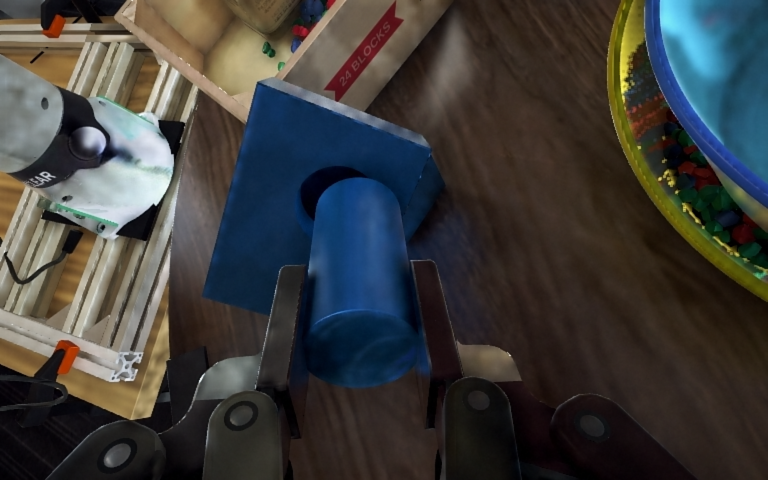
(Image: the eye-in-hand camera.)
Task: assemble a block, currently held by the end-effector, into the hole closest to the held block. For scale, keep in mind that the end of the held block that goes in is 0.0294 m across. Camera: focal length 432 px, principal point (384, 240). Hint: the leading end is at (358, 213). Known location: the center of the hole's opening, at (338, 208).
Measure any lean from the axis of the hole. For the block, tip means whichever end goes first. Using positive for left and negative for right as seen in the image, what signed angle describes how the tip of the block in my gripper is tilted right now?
1.6°

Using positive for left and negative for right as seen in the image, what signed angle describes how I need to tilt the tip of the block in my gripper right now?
-1.6°

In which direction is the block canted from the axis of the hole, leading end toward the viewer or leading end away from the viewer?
Toward

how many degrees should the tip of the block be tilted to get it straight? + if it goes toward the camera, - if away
-13.5°

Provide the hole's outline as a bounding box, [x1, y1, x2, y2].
[294, 166, 381, 247]

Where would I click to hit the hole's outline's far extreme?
(336, 247)

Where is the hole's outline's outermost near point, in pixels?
(340, 166)

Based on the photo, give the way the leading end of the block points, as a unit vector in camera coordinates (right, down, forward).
[-0.06, -0.61, 0.79]

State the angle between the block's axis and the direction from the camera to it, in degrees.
33.8°

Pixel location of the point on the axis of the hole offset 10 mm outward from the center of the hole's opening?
(337, 218)

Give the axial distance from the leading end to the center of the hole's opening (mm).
4.1 mm

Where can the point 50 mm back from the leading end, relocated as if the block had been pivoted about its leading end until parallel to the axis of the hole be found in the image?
(358, 284)

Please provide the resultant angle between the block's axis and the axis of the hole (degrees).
13.6°
